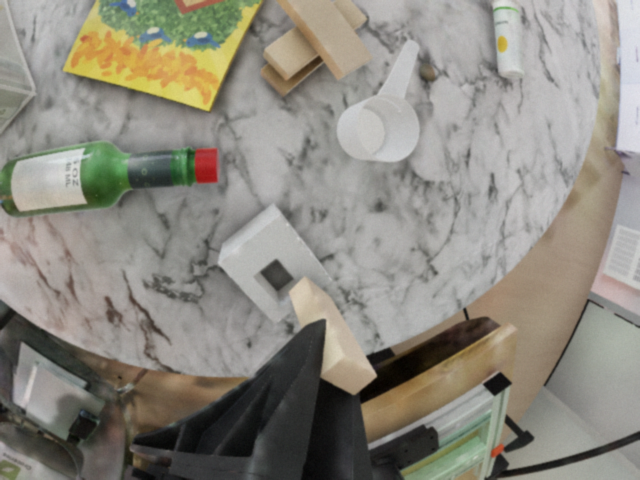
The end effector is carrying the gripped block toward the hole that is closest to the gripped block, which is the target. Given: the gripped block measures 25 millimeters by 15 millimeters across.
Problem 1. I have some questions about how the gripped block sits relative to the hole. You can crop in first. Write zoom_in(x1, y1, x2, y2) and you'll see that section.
zoom_in(180, 220, 380, 420)
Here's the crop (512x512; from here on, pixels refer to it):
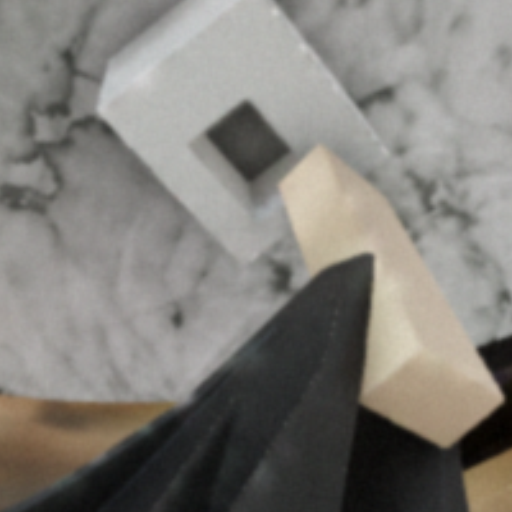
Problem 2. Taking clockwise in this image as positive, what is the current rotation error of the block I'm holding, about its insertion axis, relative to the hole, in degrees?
-9°
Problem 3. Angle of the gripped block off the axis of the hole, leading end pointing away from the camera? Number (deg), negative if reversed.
-4
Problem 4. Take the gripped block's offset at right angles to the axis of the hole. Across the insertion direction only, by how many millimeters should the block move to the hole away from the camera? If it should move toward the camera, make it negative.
-8.6 mm
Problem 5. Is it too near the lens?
No
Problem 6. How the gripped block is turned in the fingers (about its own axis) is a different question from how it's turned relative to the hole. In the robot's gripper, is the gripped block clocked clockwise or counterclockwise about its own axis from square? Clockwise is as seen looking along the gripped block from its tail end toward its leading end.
Counterclockwise
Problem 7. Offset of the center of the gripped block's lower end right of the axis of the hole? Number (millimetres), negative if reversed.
16.7
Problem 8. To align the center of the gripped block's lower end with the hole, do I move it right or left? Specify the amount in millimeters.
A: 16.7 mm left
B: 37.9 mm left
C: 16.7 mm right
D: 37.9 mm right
A
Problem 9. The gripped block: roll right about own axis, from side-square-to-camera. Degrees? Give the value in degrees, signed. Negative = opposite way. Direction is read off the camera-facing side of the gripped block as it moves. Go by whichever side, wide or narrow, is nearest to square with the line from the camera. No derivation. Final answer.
-22
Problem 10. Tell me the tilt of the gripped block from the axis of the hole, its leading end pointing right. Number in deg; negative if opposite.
-1
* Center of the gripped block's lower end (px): (332, 190)
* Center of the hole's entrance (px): (252, 162)
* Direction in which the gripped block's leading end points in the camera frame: [-0.26, -0.33, 0.91]
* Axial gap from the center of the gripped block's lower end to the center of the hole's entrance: 13.2 mm
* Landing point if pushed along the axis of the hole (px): (322, 169)
